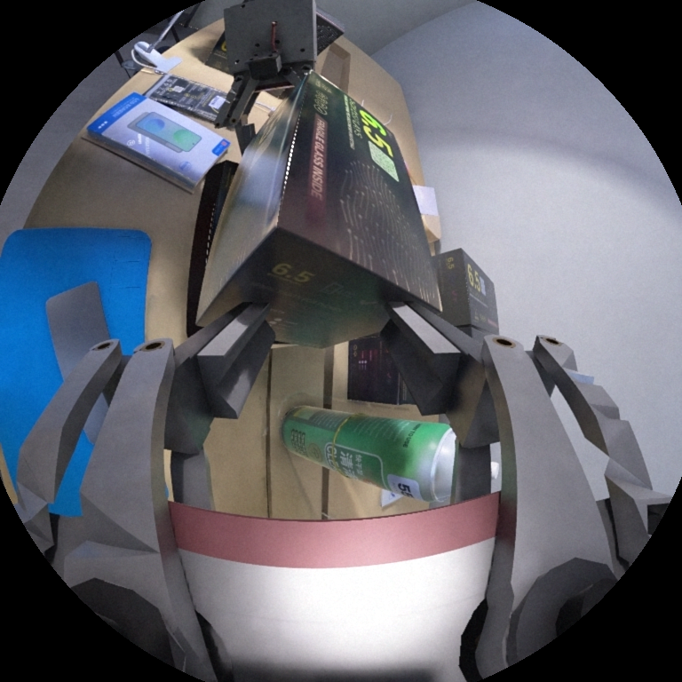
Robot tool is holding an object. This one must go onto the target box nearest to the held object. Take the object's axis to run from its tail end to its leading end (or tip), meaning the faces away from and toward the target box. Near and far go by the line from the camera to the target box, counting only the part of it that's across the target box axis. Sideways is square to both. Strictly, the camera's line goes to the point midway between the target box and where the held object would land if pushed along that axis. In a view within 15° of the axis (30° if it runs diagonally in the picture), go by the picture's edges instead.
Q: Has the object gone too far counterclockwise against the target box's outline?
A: No
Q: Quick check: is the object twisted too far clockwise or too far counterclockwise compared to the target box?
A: clockwise
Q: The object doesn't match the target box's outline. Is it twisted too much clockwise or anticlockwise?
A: clockwise
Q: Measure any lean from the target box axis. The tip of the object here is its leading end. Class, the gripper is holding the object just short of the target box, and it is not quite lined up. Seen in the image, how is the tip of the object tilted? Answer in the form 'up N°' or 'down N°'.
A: down 5°
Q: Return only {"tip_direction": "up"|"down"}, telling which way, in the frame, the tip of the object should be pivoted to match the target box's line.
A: {"tip_direction": "up"}
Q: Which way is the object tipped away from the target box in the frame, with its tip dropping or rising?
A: dropping
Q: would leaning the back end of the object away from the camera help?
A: no
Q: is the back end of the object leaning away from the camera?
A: yes
